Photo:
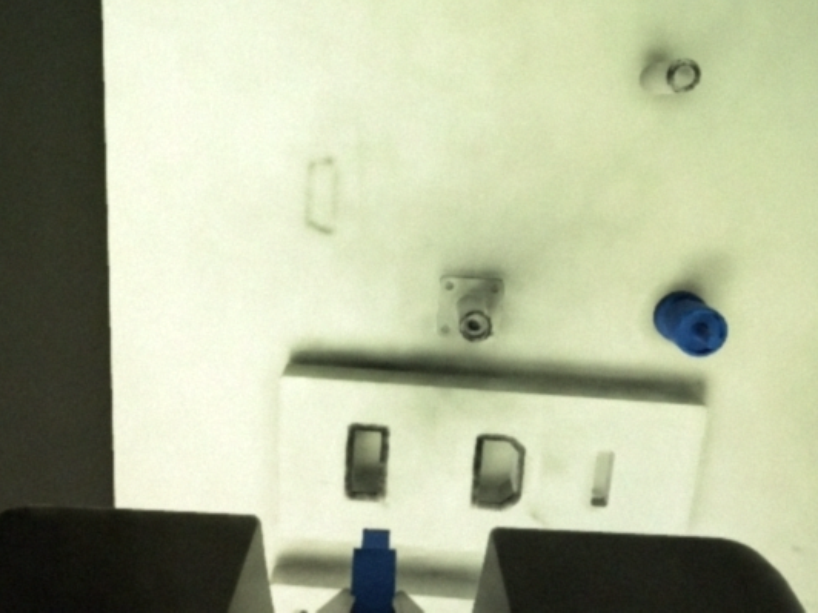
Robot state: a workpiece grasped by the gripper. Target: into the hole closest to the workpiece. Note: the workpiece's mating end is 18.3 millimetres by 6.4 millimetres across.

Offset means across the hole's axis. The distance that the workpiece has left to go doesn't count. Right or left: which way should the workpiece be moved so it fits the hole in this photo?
left

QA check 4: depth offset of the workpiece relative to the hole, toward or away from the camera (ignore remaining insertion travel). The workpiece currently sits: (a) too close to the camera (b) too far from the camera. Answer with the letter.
b

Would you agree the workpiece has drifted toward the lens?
No

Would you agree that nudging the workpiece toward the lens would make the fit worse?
No

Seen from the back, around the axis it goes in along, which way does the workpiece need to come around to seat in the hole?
Clockwise

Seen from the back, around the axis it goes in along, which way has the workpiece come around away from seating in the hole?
Counterclockwise

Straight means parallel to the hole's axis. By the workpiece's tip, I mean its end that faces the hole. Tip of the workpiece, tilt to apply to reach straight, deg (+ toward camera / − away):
6.9°

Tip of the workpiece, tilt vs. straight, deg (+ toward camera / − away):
-6.9°

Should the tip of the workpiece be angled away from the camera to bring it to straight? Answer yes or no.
no
